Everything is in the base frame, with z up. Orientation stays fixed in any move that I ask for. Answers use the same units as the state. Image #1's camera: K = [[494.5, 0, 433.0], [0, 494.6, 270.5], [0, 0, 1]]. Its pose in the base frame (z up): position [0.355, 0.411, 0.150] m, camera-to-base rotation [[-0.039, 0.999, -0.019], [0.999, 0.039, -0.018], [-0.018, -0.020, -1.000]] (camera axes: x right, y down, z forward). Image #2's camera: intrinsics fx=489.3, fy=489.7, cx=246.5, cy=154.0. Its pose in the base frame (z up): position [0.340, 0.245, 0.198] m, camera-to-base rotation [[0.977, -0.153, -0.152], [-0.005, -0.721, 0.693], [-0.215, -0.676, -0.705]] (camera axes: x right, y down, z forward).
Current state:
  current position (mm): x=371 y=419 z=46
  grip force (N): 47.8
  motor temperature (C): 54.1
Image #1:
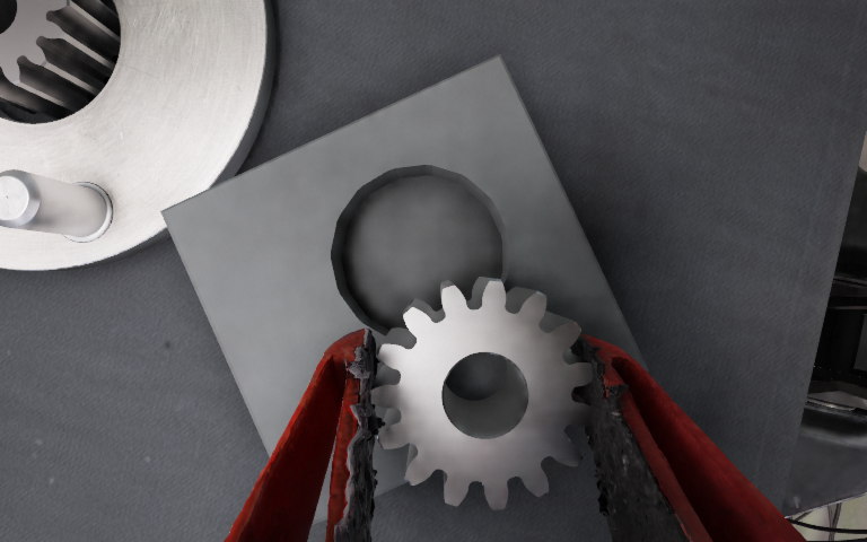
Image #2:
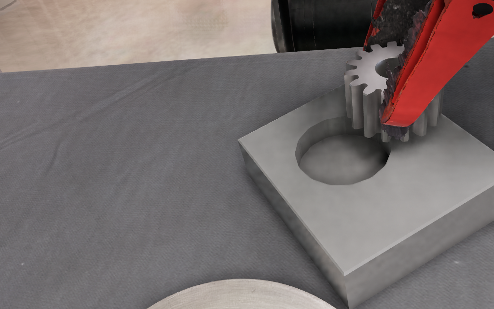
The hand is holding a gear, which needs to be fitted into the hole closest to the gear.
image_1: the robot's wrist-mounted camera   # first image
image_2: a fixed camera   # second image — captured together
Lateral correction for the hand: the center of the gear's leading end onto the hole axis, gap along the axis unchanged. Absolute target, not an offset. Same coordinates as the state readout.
x=345 y=405 z=46
